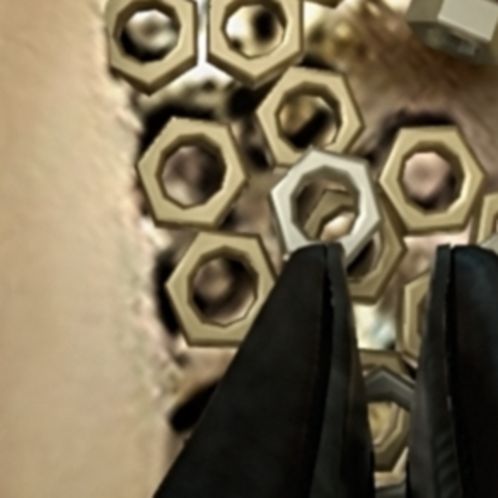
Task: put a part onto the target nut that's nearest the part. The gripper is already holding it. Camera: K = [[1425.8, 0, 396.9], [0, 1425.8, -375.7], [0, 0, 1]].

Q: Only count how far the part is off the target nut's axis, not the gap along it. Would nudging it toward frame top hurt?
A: No

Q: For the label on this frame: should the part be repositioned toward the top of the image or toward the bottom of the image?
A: Top

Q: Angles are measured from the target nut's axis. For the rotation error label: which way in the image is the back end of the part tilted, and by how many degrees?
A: Left, 8.1°

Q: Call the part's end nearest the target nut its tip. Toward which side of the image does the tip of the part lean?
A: Right

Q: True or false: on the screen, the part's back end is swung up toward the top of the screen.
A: False

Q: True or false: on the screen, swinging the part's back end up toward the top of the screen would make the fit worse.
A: False

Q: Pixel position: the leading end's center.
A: (383, 438)

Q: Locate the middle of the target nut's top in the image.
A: (366, 408)

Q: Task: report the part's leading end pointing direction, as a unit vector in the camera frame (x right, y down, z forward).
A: [0.00, 0.43, 0.91]

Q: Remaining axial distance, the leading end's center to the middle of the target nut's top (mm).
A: Can't tell exactly when looking along the axis: probably 2 to 15 mm. A side view would settle it.

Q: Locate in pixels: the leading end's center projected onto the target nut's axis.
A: (385, 408)

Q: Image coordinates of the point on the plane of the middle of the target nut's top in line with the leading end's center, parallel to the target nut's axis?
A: (364, 436)
